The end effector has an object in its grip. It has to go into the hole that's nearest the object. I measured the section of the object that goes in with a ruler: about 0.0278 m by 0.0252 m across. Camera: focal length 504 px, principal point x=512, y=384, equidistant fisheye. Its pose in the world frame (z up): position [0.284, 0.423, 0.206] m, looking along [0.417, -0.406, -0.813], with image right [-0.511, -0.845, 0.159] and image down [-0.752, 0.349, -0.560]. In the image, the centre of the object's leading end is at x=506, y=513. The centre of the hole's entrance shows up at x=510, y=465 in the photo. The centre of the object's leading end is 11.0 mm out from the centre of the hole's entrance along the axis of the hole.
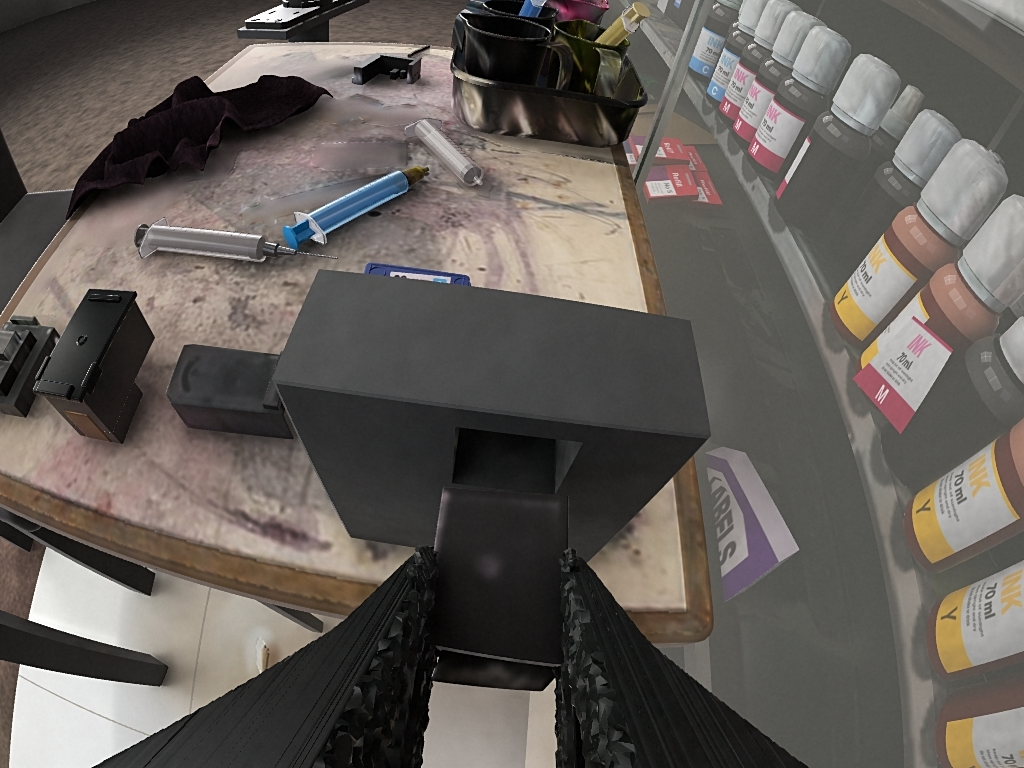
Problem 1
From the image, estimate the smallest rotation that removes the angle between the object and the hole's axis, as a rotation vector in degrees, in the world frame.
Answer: [1, 1, 1]
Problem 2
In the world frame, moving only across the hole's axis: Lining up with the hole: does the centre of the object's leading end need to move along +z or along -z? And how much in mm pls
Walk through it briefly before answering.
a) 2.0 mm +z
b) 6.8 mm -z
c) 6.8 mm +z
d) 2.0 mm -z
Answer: Move right ≈ 0.1 mm, along [-0.57, -0.81, 0.12]
Move to the far side ≈ -2.0 mm, along [-0.07, -0.10, -0.99]
z: 0.1 × 0.12 + -2.0 × -0.99 = 2.0 mm
=> a
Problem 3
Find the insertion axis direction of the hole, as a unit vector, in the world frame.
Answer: [0.82, -0.58, 0.00]
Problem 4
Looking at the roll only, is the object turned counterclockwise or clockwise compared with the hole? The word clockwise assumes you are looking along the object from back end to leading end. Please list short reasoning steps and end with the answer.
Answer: Across its leading end, its midline runs from x=450, y=509 to x=562, y=517
Matched to the hole, that would run from x=450, y=506 to x=561, y=519
So it's rolled about 8° counterclockwise
=> Counterclockwise
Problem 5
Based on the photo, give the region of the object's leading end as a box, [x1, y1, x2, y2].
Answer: [442, 484, 568, 535]
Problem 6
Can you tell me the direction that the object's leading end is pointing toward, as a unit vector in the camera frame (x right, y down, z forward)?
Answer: [0.08, -0.83, 0.56]
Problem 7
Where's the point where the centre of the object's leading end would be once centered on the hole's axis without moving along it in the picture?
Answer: x=507, y=510
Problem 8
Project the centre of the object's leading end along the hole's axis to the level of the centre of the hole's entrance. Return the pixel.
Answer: x=510, y=469
